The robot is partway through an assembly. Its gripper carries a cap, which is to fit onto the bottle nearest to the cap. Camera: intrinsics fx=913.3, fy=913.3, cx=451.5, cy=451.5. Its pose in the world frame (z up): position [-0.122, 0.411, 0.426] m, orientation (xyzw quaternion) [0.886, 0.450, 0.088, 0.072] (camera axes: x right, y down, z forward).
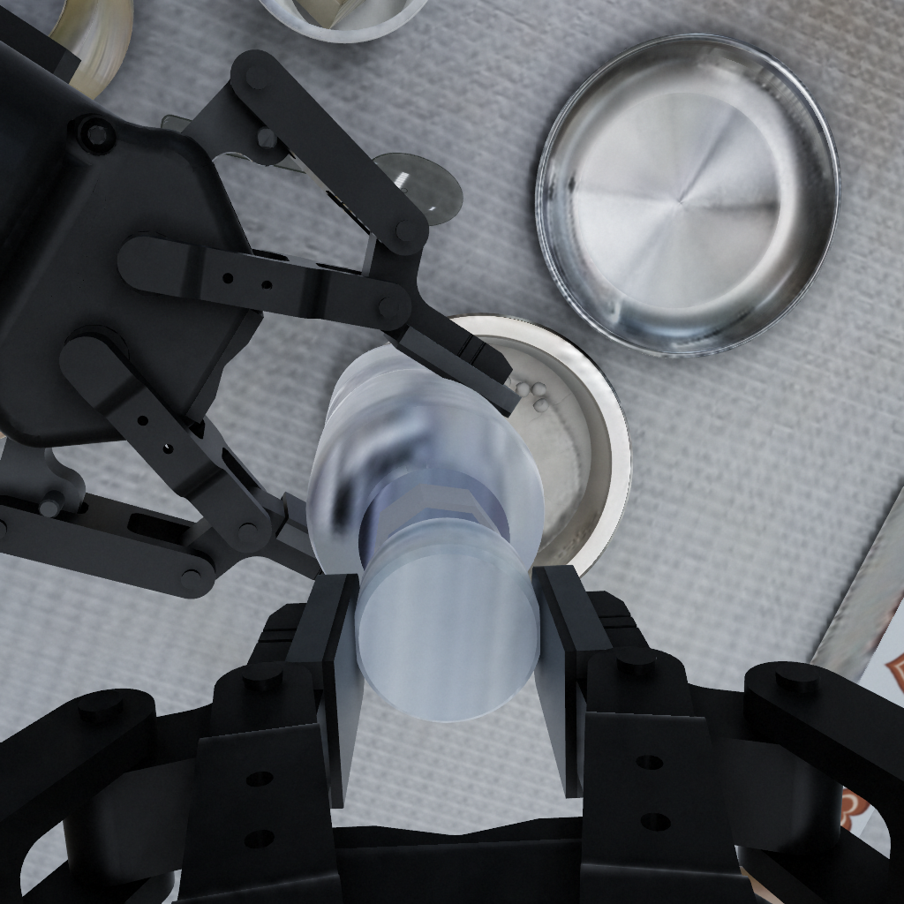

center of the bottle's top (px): (440, 563)
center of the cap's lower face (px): (445, 601)
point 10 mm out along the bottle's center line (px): (444, 581)
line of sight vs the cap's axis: 21°
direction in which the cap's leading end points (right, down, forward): [-0.03, -0.21, 0.98]
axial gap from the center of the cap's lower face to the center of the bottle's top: 1.14 cm
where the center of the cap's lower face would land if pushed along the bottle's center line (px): (440, 579)
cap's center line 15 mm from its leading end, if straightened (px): (453, 635)
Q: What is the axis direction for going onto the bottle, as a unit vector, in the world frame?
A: [0.00, 0.00, -1.00]
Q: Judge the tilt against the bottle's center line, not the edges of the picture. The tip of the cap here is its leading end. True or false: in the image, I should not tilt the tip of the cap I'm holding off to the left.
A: False
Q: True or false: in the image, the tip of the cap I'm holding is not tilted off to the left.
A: True
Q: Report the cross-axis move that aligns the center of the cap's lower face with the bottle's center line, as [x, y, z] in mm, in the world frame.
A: [-2.7, 1.8, 0.0]
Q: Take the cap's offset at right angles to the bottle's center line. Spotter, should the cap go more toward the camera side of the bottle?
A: Yes
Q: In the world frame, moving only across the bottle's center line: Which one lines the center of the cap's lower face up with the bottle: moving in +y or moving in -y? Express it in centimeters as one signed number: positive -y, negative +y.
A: -0.18
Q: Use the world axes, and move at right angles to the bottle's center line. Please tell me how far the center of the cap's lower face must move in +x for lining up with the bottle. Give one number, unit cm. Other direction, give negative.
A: -0.27
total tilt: 4°
